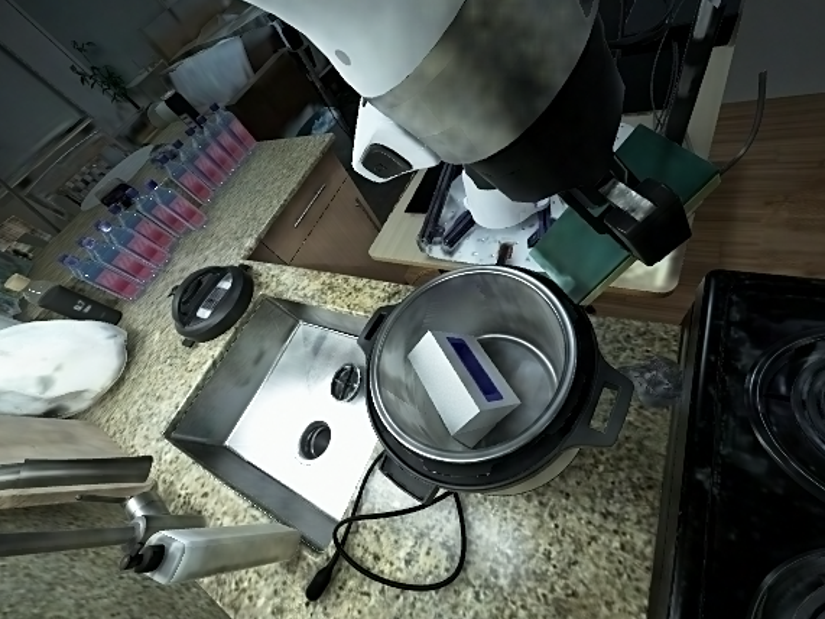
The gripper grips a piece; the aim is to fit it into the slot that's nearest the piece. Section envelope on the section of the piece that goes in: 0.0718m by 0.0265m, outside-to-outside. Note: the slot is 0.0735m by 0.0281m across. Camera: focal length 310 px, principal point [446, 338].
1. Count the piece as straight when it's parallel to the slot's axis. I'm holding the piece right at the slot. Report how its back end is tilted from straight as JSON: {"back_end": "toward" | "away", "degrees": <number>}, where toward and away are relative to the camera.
{"back_end": "toward", "degrees": 5}
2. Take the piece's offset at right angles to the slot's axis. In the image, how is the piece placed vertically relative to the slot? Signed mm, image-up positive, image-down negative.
+4.7 mm
